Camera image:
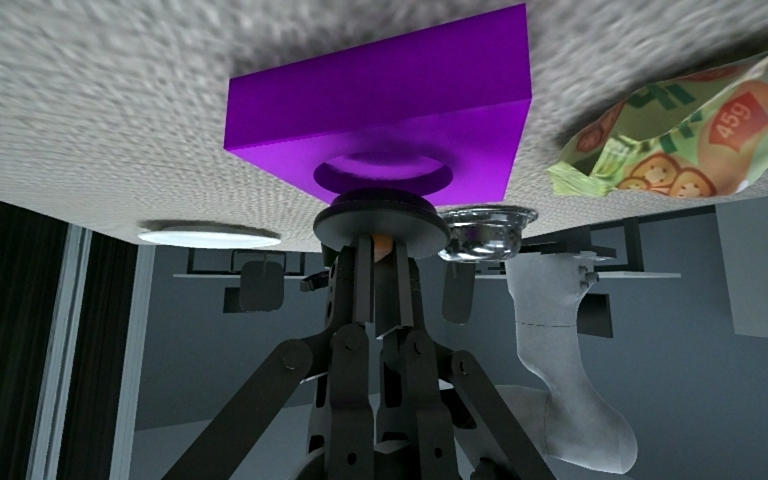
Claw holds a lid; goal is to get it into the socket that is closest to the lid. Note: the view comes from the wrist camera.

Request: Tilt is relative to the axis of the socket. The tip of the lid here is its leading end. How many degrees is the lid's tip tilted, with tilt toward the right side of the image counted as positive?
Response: 4°

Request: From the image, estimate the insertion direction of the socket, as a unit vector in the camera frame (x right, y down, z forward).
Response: [0.01, -0.99, 0.14]

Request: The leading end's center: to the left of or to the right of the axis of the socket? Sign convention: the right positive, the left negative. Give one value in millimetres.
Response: +0.2

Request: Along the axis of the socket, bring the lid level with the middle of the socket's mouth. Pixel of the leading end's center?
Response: (383, 181)

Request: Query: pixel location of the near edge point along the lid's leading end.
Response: (384, 186)

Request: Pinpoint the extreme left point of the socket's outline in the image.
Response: (315, 180)

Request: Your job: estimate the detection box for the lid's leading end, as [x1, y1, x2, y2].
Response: [330, 186, 437, 235]

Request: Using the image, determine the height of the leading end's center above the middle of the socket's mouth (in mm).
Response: 15.5 mm

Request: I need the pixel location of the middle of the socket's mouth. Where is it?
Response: (383, 181)

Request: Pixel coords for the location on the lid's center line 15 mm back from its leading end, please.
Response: (381, 245)

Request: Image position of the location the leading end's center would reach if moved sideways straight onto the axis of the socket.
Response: (383, 214)

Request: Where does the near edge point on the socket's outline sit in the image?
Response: (383, 151)

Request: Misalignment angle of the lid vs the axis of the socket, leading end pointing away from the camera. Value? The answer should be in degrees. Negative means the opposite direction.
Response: +13

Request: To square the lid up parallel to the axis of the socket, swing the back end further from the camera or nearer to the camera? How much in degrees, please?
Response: further, 13 deg

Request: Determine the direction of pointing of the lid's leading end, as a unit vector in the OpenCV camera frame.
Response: [0.07, -0.93, 0.36]

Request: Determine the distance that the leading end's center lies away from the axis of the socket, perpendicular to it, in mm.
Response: 0.8 mm
